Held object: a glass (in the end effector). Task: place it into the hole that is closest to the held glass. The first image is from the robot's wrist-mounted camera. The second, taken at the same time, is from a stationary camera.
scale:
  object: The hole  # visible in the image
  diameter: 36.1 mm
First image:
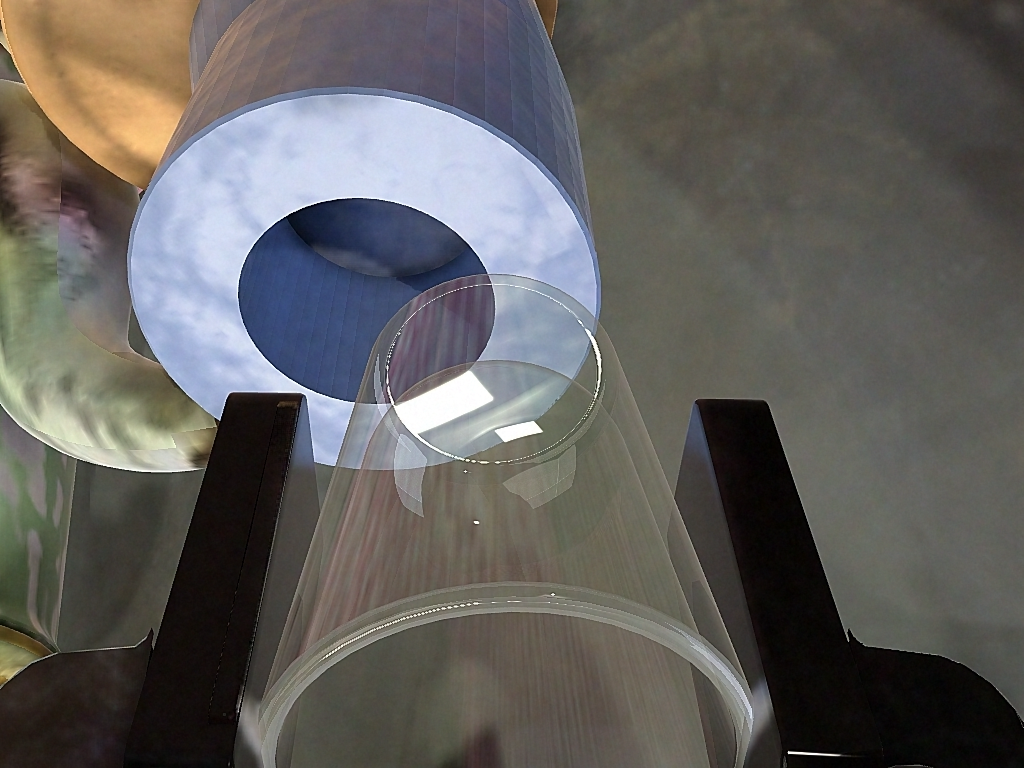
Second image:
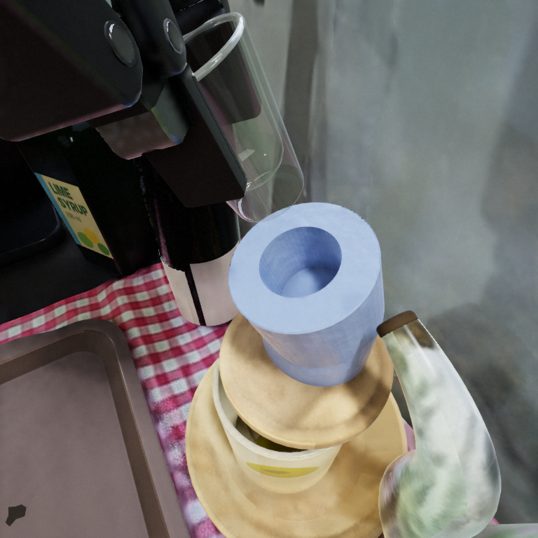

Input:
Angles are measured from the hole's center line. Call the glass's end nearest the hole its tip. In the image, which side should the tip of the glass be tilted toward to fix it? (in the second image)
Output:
Left
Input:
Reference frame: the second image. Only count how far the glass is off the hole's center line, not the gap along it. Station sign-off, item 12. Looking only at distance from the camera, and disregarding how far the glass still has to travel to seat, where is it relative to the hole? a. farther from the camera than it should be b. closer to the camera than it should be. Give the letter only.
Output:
a
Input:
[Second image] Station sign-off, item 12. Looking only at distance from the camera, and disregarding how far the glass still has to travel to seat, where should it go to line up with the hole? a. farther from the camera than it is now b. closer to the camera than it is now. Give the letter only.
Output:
b
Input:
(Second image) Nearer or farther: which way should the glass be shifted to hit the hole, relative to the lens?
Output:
Nearer
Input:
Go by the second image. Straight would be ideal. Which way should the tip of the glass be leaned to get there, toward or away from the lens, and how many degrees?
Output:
Away from the lens, 3°
